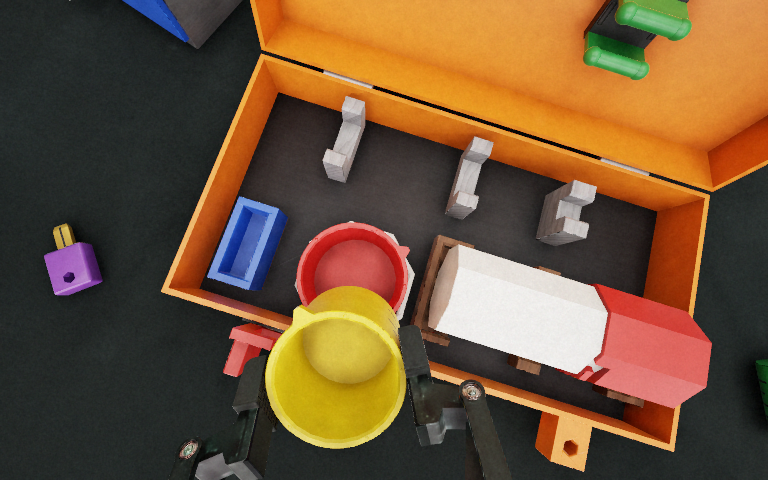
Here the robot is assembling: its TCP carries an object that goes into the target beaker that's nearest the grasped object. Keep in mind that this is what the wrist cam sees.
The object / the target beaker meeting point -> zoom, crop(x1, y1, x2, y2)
crop(150, 60, 570, 480)
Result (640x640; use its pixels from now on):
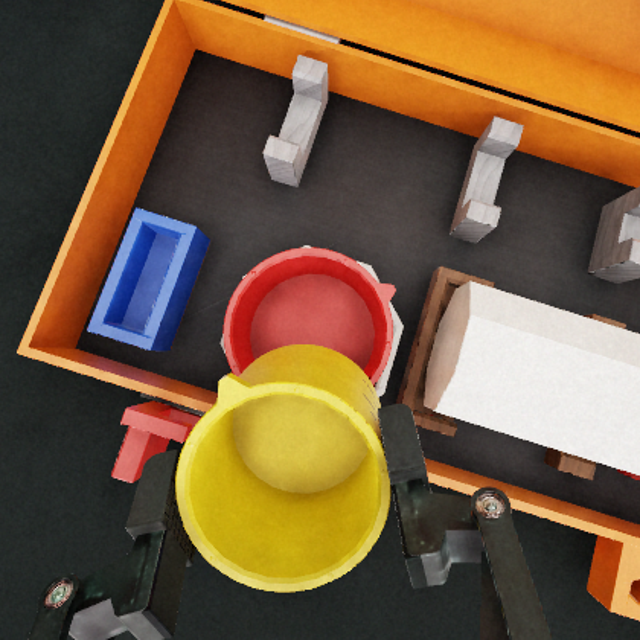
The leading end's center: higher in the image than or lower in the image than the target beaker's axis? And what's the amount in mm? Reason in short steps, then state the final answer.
Leading end at (303, 421), target beaker at (308, 330)
Gap along the axis ≈ 7.4 mm
Pushed straight in, it lands at (305, 418)
Its miss has a component of 87.9 px toward the bottom of the picture
Scale that way ≈ 3.13 px/mm
Offset = 87.9 / 3.13 = 28.1 mm
Answer: 28.1 mm lower
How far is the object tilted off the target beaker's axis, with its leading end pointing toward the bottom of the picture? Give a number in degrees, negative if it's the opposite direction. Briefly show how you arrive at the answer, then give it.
Leading end at (303, 421)
30 mm back along its center line: (290, 463)
If it were straight, that would be at (297, 436)
The difference has a component of 27.5 px toward the bottom of the picture
At about 4.21 px/mm, that's 27.5 / 4.21 = 6.5 mm
Its rear end leans asin(6.5 / 30) = 13° that way, so its leading end points toward the top of the picture
Answer: -13
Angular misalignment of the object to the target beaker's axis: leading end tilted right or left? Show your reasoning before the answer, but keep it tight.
Leading end at (303, 421)
30 mm back along its center line: (290, 463)
If it were straight, that would be at (297, 436)
The difference has a component of 6.7 px left
At about 4.05 px/mm, that's 6.7 / 4.05 = 1.7 mm
Its rear end leans asin(1.7 / 30) = 3° that way, so its leading end points right
Answer: right
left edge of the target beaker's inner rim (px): (230, 330)
